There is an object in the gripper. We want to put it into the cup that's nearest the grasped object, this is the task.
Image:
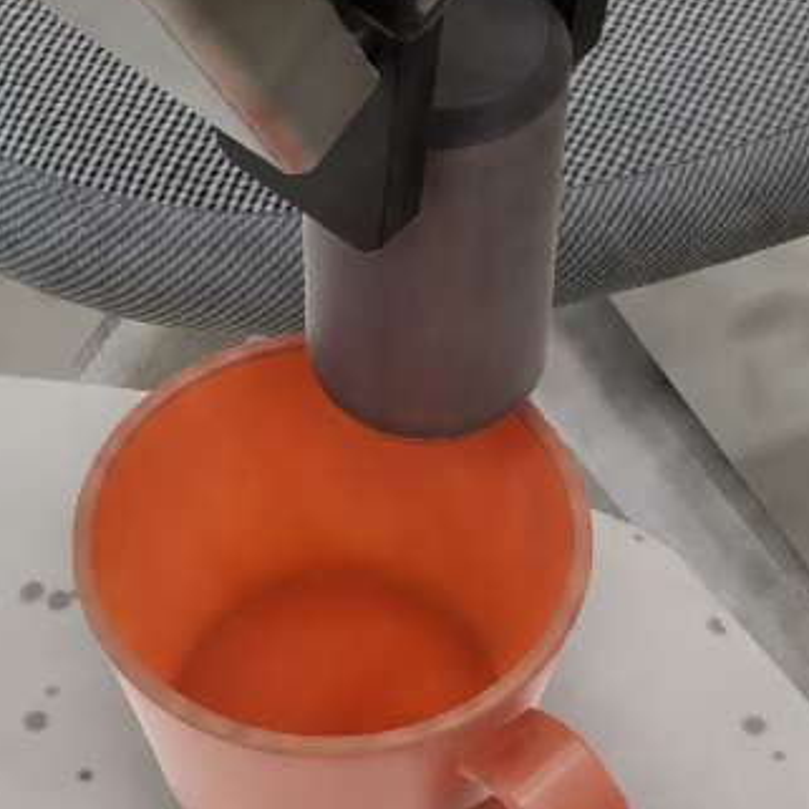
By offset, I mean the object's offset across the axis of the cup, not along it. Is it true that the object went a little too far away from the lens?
Yes

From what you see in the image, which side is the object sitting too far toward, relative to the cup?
The right

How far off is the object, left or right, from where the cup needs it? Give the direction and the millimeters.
11 mm right
